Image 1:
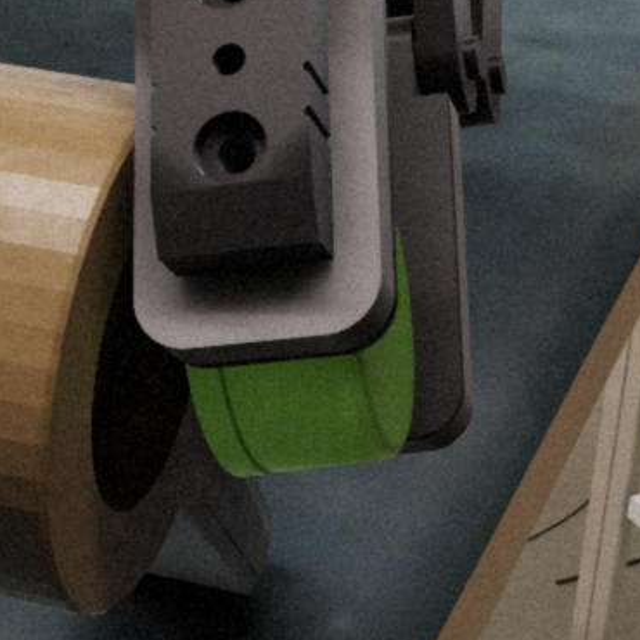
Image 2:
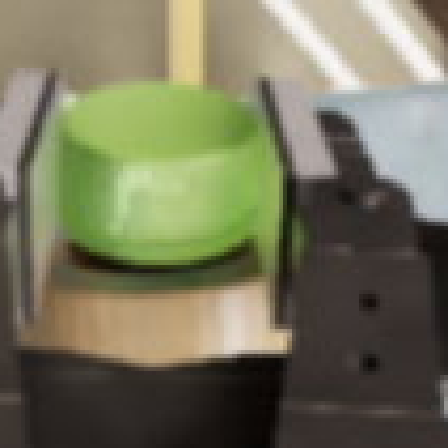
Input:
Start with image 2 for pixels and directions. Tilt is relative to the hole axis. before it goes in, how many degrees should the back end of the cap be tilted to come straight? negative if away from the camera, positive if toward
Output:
-16°
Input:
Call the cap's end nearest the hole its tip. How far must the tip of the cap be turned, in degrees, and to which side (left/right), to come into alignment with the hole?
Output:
4 degrees, right
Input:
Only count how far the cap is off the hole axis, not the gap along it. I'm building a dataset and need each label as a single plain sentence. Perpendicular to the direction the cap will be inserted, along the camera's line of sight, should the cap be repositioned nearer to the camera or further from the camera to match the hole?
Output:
It should be repositioned further from the camera.
